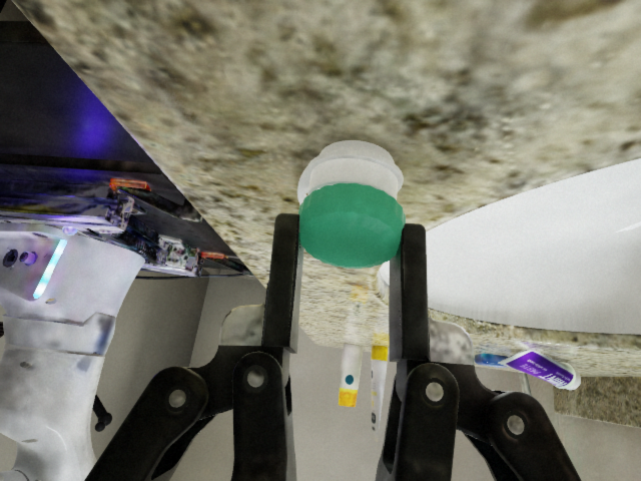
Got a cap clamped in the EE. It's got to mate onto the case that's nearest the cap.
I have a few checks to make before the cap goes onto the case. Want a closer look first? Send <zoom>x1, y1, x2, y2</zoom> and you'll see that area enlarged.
<zoom>260, 150, 440, 330</zoom>
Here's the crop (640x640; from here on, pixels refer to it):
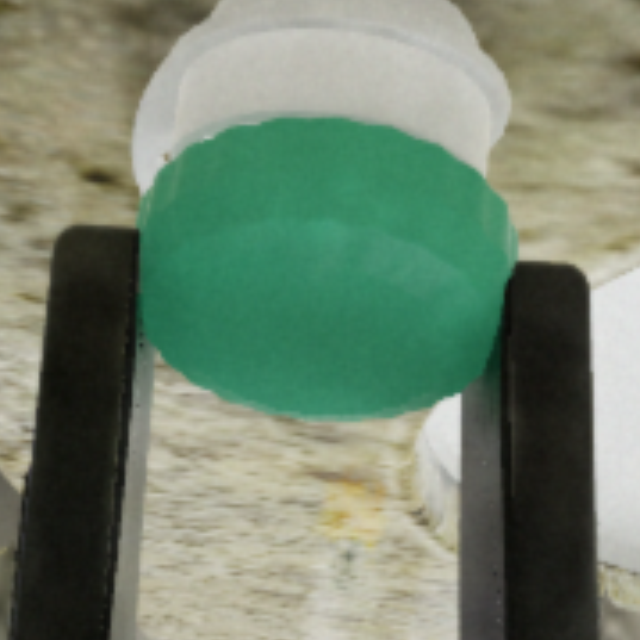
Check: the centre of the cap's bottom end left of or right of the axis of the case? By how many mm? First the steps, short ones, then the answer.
Leading end at x=325, y=243, case at x=324, y=185
Gap along the axis ≈ 5.3 mm
Pushed straight on, it lands at x=332, y=186
Its miss has a component of 7.6 px right
Scale that way ≈ 11.74 px/mm
Offset = 7.6 / 11.74 = 0.6 mm
Final answer: right, 0.6 mm
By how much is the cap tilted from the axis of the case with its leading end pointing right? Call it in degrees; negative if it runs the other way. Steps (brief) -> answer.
Leading end at x=325, y=243
10 mm back along its center line: x=314, y=342
If it were straight, that would be at x=311, y=356
The difference has a component of 1.4 px right
At about 12.37 px/mm, that's 1.4 / 12.37 = 0.1 mm
Its back end leans asin(0.1 / 10) = 1° that way, so its leading end points left
Final answer: -1
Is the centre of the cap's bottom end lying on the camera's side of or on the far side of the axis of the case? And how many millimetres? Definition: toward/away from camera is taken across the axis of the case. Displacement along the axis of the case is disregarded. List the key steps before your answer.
Leading end at x=325, y=243, case at x=324, y=185
Gap along the axis ≈ 5.3 mm
Pushed straight on, it lands at x=332, y=186
Its miss has a component of 0.7 px towards the camera
Scale that way ≈ 4.87 px/mm
Offset = 0.7 / 4.87 = 0.1 mm
Final answer: camera's side, 0.1 mm
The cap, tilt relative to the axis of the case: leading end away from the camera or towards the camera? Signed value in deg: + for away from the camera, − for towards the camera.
15
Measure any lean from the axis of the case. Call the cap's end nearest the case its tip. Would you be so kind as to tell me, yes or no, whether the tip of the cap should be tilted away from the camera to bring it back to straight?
No
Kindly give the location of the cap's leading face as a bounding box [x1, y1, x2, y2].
[137, 113, 518, 349]
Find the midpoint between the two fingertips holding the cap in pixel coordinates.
x=317, y=276
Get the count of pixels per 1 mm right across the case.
11.7
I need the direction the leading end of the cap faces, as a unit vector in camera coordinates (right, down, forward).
[0.13, -0.82, 0.56]
